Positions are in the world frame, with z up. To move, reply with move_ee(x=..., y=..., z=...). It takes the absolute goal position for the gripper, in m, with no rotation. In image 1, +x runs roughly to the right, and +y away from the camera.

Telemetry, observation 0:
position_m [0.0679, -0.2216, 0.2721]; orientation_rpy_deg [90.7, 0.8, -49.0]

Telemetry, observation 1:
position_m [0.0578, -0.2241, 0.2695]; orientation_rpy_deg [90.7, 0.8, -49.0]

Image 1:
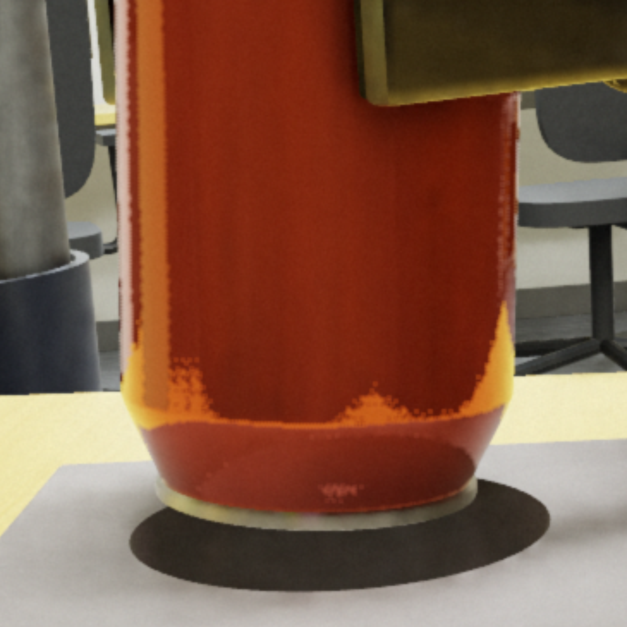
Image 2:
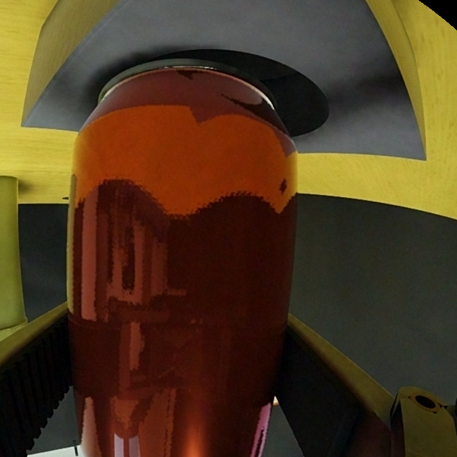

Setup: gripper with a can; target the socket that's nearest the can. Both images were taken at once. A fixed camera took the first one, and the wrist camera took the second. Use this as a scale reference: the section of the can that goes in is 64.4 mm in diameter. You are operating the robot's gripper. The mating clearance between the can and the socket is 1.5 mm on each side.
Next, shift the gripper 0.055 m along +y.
move_ee(x=0.0578, y=-0.1691, z=0.2695)

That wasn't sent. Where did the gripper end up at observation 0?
[0.0679, -0.2216, 0.2721]
